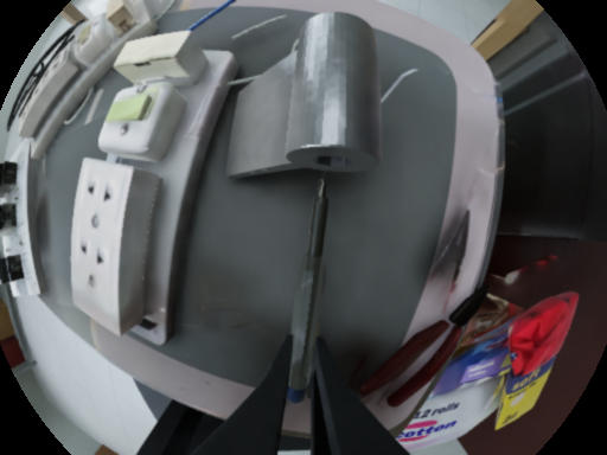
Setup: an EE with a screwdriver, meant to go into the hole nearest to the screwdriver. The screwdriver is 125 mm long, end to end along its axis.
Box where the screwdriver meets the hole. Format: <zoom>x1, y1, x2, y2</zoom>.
<zoom>220, 90, 390, 260</zoom>
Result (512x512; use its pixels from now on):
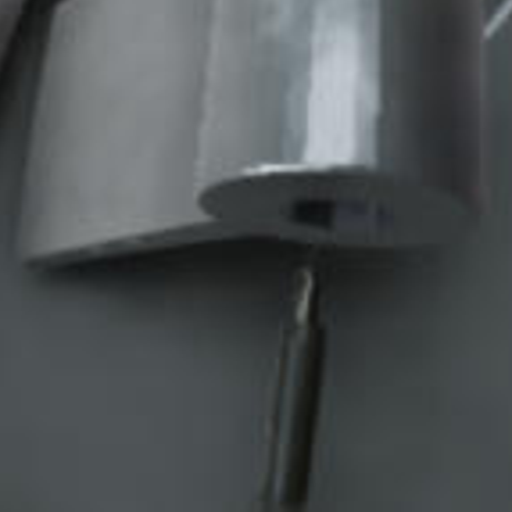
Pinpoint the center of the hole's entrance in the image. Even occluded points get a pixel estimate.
(339, 215)
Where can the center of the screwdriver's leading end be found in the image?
(312, 255)
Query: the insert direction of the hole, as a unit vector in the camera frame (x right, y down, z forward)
[0.08, -1.00, -0.05]
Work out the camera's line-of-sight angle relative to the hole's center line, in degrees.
75°
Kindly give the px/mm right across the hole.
9.1
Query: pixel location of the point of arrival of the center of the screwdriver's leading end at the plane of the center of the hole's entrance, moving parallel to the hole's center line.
(314, 225)
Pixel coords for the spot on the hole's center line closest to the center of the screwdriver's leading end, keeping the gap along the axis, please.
(337, 247)
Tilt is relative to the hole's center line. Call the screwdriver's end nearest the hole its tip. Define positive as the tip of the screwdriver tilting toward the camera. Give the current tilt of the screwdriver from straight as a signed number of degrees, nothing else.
11
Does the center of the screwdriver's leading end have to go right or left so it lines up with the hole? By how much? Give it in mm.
right, 2.8 mm
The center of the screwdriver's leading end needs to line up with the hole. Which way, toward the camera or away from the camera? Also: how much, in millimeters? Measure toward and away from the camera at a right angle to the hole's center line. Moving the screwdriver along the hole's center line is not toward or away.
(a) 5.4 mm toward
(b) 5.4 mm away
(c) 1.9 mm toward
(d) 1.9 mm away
a
